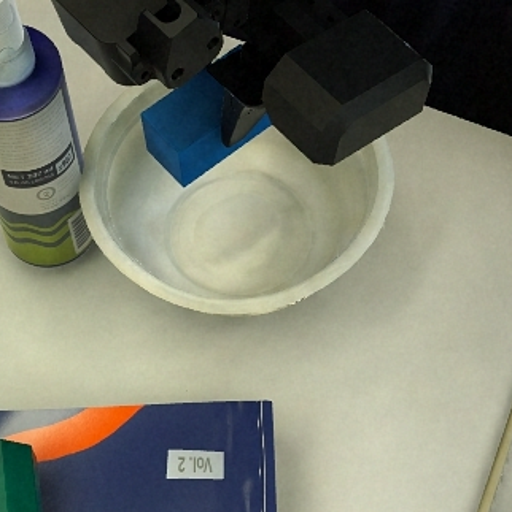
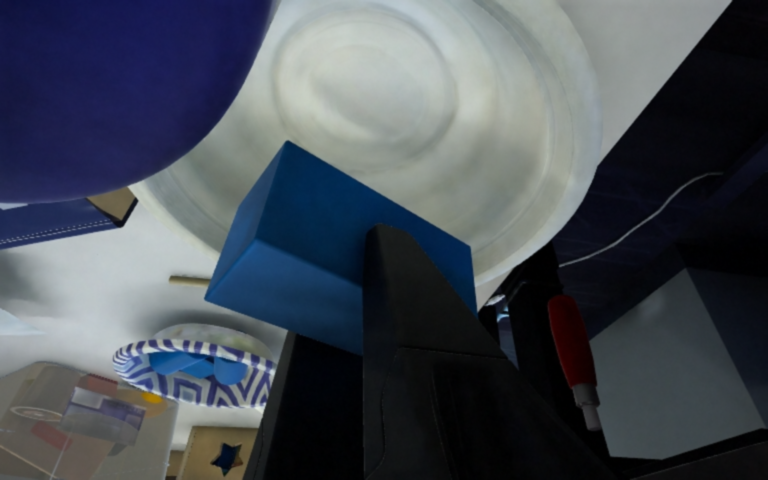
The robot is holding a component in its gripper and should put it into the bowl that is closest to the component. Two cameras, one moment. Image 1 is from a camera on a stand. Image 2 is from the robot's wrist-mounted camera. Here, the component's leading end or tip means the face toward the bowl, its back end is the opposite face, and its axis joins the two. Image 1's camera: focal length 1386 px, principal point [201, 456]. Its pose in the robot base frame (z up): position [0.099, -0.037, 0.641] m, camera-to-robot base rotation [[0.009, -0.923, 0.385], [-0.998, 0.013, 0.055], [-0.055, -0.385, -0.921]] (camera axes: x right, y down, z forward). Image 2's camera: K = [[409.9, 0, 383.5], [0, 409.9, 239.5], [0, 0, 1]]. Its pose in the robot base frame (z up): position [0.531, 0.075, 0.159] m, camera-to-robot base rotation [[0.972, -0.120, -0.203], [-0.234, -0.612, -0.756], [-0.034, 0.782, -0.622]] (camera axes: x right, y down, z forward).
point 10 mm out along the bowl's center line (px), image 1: [234, 163]
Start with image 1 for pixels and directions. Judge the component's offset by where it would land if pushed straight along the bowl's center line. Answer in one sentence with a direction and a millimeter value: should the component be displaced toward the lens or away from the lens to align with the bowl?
It should be displaced 7.3 mm toward the lens.
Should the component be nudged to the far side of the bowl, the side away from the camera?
No
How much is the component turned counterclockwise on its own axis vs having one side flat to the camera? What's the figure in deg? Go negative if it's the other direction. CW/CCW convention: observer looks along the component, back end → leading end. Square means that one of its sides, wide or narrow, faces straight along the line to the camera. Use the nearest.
34
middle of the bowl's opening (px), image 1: [234, 175]
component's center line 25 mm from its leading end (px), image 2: [350, 303]
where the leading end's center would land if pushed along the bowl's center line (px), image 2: [364, 168]
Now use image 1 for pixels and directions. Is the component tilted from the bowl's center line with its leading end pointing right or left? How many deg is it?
right, 1°
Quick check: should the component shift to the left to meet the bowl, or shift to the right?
It should shift to the right.
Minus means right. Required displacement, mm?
-8.9 mm
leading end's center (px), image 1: [213, 134]
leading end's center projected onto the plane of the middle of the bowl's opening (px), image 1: [216, 164]
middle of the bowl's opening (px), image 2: [352, 191]
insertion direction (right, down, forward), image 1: [0.06, 0.39, 0.92]
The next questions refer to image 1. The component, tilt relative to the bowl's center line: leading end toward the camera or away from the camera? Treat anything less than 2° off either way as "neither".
neither
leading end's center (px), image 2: [359, 226]
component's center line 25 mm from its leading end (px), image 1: [210, 103]
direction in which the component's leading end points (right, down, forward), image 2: [0.05, -0.77, 0.63]
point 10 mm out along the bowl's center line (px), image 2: [350, 213]
